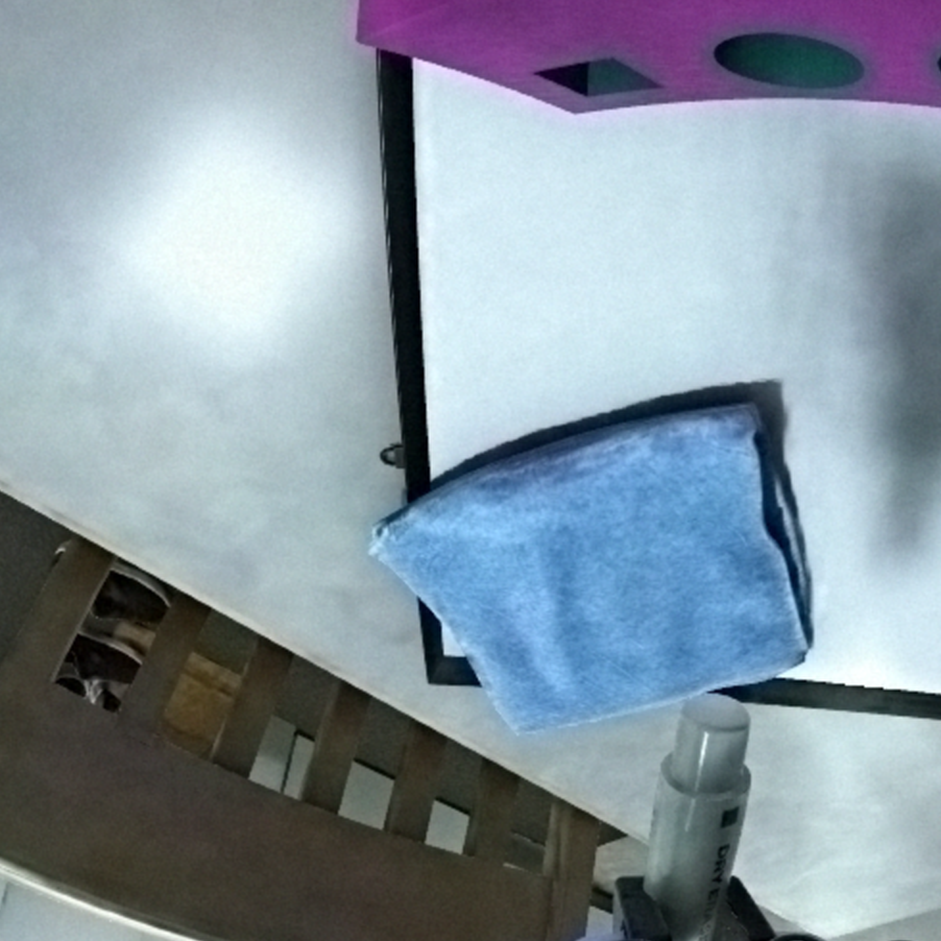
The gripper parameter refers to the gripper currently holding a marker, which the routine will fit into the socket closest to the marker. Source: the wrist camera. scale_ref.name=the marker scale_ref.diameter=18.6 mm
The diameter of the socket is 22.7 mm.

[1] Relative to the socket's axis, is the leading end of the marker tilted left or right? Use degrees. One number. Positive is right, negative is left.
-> -1
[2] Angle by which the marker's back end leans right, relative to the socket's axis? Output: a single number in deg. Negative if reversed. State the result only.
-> 1
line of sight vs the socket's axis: 66 degrees
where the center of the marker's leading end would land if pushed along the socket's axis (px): (787, 61)
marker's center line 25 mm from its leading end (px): (698, 815)
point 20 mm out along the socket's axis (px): (783, 172)
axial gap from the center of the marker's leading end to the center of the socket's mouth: 113.0 mm
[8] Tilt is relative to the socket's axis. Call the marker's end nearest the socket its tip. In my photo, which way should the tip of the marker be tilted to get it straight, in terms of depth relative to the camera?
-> Away from the camera
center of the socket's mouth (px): (789, 62)
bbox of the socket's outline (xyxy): [713, 33, 864, 88]
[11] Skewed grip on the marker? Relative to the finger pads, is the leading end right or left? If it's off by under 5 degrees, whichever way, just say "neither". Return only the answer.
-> neither
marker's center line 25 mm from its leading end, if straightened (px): (695, 818)
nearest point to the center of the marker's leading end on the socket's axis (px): (718, 709)
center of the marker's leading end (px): (716, 709)
